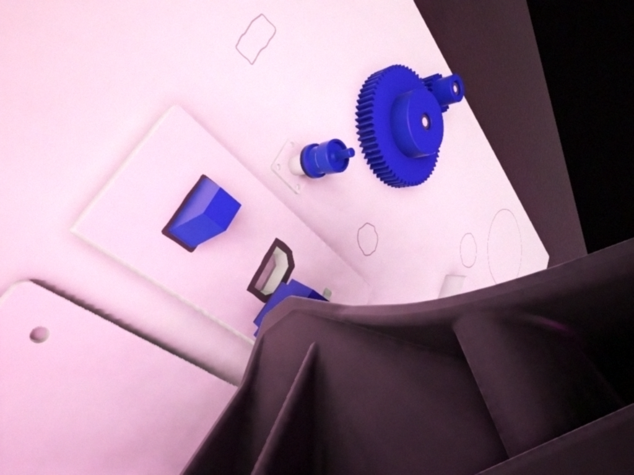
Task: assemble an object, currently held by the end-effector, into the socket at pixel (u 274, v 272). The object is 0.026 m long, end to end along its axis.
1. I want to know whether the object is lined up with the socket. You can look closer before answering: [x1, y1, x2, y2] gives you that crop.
[120, 200, 350, 430]
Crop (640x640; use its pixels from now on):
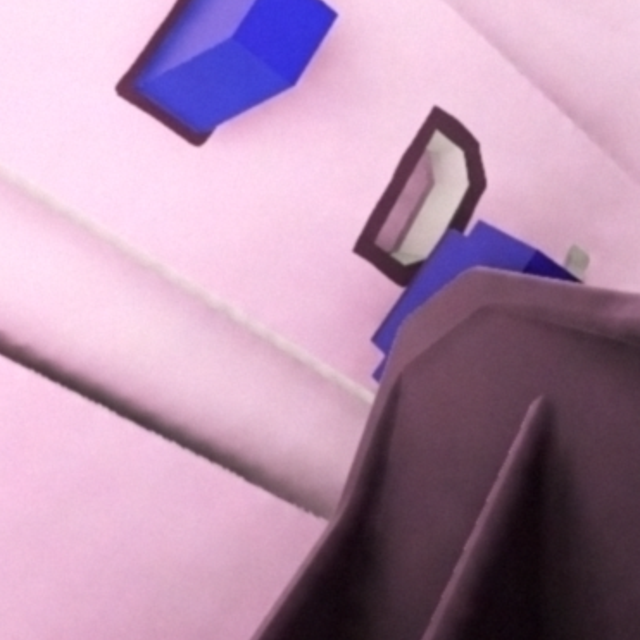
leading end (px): x=433, y=298
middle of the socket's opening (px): x=430, y=202
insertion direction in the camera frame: [-0.67, 0.02, 0.74]
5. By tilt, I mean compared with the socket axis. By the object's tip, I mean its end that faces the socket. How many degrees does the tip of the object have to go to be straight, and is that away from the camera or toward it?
15°, toward the camera
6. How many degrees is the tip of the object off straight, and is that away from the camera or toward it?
15°, away from the camera
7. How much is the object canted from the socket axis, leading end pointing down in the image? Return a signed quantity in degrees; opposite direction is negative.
-10
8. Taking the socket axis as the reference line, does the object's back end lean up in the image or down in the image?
down
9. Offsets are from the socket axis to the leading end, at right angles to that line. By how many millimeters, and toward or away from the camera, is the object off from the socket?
5 mm toward the camera.
